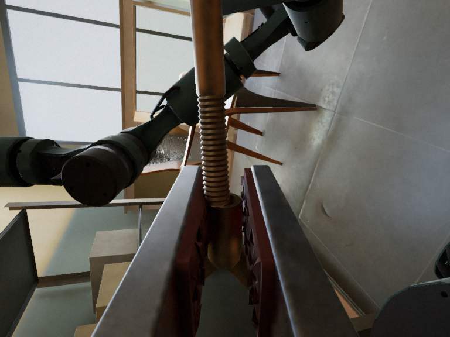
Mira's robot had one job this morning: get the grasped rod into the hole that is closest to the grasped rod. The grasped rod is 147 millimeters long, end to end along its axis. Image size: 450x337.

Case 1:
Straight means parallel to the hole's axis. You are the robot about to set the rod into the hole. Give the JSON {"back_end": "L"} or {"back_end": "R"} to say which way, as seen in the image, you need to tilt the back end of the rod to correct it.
{"back_end": "R"}
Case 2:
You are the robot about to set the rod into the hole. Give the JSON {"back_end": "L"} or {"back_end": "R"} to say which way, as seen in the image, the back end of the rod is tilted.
{"back_end": "L"}
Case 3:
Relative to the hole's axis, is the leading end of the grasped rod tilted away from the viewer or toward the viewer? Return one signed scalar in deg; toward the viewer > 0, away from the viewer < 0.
8
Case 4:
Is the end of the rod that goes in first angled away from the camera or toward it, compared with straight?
toward
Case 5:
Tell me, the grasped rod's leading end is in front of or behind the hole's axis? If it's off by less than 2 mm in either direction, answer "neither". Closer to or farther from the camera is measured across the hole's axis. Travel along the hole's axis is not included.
in front
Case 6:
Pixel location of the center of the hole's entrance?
[224, 199]
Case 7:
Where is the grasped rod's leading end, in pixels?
[217, 204]
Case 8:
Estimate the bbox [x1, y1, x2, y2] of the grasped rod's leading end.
[204, 199, 230, 209]
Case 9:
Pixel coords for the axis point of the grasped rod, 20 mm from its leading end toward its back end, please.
[212, 121]
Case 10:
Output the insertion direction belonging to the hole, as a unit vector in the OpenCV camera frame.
[0.01, 0.93, 0.36]
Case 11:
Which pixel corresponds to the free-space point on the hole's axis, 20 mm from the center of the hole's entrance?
[223, 124]
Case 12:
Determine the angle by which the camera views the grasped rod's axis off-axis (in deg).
69
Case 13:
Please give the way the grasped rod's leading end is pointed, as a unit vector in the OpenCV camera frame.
[0.05, 0.97, 0.22]
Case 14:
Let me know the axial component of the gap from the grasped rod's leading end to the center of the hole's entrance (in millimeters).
1.2
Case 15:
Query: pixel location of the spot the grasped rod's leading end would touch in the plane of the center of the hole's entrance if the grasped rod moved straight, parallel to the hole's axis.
[217, 208]
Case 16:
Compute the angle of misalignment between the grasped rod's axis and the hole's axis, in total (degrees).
9
